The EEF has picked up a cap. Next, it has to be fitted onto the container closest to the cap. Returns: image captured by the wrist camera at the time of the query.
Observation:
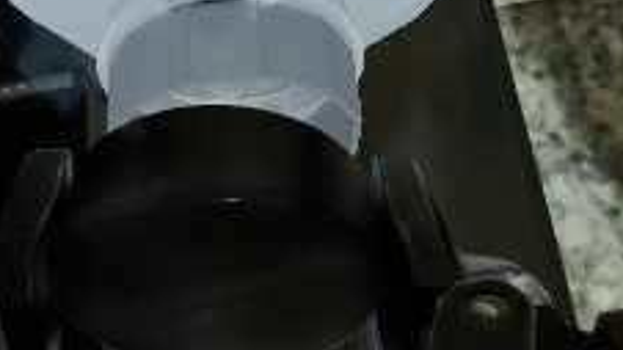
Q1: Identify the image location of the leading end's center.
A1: [223, 211]

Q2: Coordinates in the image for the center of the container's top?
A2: [237, 147]

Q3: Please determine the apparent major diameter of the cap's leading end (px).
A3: 303 px

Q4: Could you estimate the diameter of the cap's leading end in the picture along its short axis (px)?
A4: 186 px

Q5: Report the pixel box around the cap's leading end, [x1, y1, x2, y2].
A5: [69, 103, 372, 289]

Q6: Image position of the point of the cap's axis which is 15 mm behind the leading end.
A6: [221, 281]

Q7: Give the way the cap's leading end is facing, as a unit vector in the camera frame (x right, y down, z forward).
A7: [-0.01, -0.79, 0.62]

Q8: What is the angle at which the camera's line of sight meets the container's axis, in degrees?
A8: 61 degrees

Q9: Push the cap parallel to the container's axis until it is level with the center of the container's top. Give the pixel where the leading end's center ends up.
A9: [219, 140]

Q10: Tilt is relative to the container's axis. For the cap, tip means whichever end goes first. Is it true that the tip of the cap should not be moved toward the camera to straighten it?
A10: No

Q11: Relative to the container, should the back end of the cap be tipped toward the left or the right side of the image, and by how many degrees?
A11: Toward the right side, 3 degrees

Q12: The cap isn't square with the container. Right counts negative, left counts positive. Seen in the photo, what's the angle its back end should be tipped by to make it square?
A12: -3°

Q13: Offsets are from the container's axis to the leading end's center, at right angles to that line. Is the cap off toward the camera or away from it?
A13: toward

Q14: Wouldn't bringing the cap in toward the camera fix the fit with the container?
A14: No
